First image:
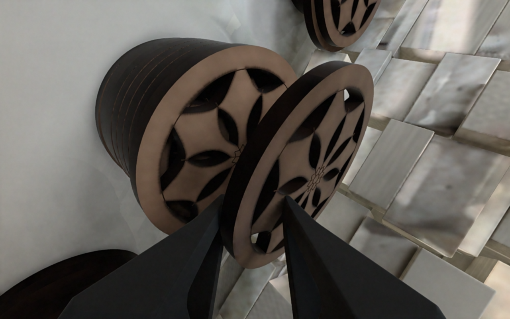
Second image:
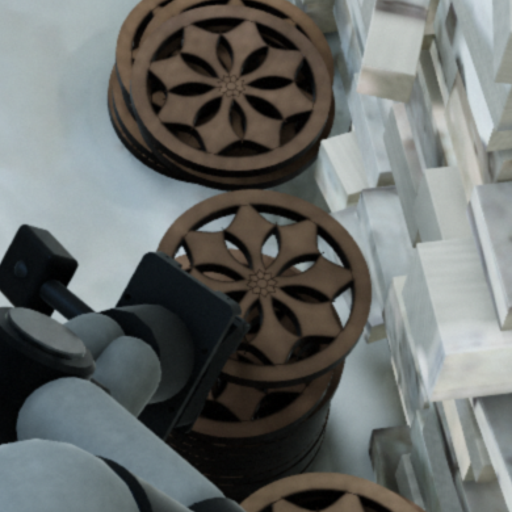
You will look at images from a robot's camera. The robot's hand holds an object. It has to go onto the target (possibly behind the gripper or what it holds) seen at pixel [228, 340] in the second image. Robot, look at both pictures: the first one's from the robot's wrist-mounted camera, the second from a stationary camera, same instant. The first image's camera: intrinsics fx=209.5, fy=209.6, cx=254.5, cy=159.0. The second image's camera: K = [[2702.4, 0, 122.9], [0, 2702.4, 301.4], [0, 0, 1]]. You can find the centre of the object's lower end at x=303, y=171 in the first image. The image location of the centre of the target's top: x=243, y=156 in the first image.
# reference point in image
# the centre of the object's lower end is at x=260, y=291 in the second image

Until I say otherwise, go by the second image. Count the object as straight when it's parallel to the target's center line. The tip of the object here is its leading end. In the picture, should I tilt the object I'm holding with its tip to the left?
No
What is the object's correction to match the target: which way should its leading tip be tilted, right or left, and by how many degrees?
Right, 2 degrees
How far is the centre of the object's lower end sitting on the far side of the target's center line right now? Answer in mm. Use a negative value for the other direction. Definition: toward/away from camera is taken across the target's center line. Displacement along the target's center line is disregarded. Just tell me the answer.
+18.4
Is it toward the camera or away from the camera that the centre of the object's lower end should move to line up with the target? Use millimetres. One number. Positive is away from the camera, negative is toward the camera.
-18.4
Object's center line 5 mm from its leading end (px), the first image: x=309, y=175
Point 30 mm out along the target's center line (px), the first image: x=275, y=177
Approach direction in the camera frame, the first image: [-0.69, -0.43, 0.58]
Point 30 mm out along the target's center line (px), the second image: x=233, y=316
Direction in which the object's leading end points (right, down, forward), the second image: [-0.09, 0.50, 0.86]
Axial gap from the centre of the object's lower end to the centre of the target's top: 35.7 mm
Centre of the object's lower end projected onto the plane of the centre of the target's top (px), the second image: x=253, y=320
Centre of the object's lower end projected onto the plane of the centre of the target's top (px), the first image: x=264, y=149
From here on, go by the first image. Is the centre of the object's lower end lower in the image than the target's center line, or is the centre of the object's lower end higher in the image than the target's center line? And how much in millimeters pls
Higher, 12.3 mm
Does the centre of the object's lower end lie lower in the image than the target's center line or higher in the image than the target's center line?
Higher
